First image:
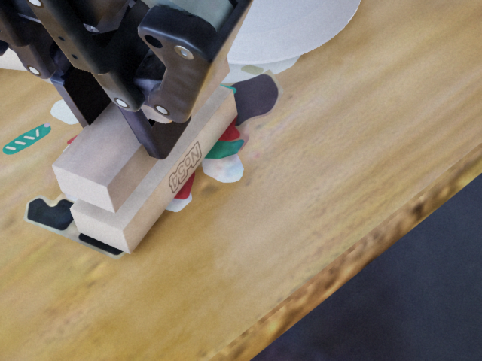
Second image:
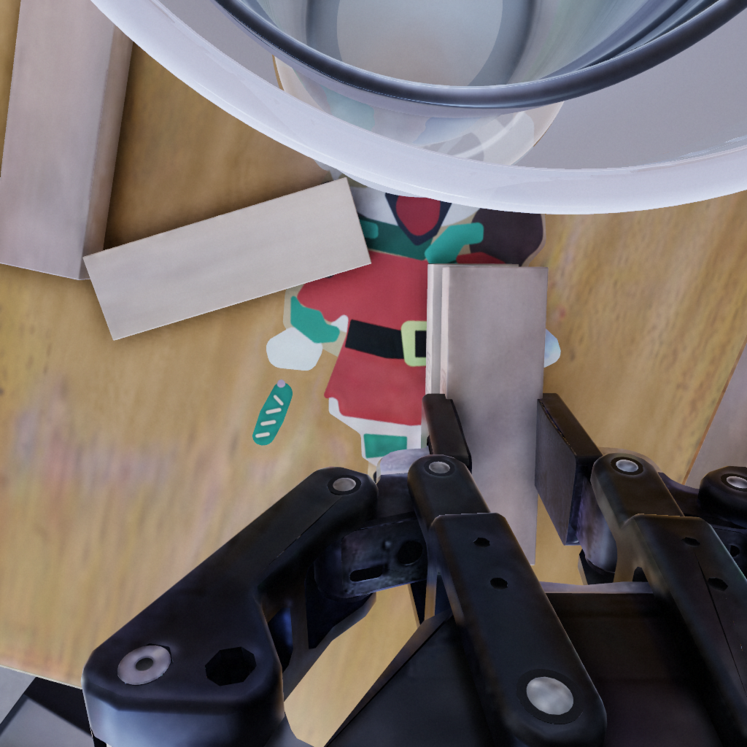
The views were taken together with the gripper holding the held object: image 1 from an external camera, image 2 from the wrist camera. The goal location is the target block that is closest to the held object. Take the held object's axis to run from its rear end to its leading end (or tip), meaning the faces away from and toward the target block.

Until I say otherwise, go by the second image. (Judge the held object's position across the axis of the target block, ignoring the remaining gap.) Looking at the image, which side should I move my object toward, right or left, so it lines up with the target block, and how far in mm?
Left, 1.2 mm
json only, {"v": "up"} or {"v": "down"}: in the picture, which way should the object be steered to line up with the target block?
{"v": "up"}
